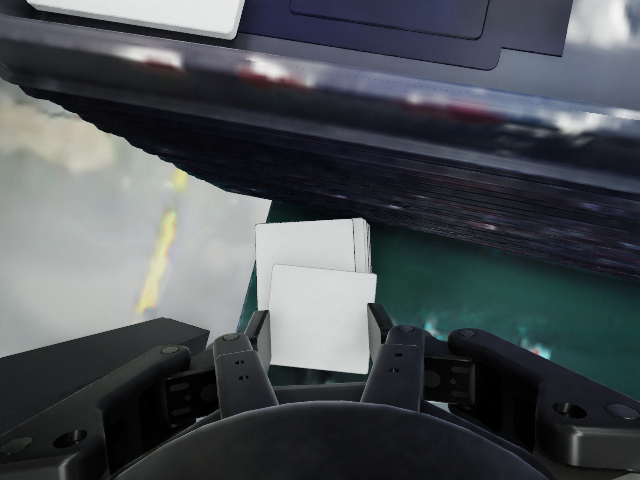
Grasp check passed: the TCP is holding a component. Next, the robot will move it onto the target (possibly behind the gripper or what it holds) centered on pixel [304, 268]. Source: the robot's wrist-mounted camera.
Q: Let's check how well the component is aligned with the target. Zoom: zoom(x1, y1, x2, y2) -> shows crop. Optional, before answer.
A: zoom(190, 180, 480, 470)
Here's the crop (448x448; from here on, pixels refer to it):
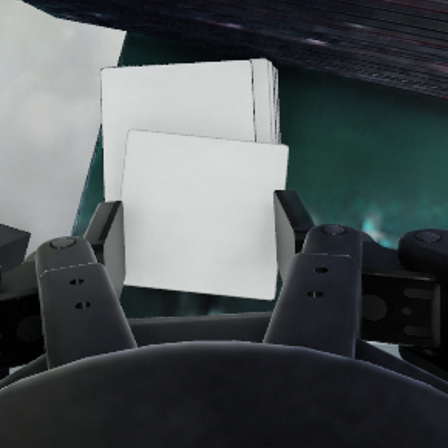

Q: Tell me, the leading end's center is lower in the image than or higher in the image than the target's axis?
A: lower

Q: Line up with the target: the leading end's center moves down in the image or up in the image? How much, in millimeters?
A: up, 23 mm

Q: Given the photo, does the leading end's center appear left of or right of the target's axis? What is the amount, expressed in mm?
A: right, 8 mm

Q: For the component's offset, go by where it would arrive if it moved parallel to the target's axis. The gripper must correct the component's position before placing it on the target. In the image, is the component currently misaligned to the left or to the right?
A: To the right

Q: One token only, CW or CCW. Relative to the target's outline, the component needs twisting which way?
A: CCW

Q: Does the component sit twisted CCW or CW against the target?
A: It sits twisted 8° CW.

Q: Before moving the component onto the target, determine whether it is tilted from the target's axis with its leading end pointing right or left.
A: left

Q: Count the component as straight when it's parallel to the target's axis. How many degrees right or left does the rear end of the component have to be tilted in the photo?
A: 7° left.

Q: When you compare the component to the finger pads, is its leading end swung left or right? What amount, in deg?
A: Can't tell exactly from this view: probably between 33° left and 13° right. A closer look or another angle would help.

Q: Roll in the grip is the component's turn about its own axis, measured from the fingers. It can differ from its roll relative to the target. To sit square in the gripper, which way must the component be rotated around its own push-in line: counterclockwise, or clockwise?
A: It must be rotated counterclockwise, by 9 degrees.

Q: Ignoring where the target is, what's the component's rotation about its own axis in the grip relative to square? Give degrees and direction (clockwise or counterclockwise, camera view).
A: 9° clockwise
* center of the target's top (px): (177, 136)
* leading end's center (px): (200, 213)
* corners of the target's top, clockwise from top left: (98, 66), (252, 57), (260, 209), (103, 213)
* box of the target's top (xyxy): [98, 57, 260, 213]
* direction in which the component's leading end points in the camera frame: [0.00, 0.05, 1.00]
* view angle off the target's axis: 10°
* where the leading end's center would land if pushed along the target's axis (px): (202, 211)
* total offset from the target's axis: 24 mm
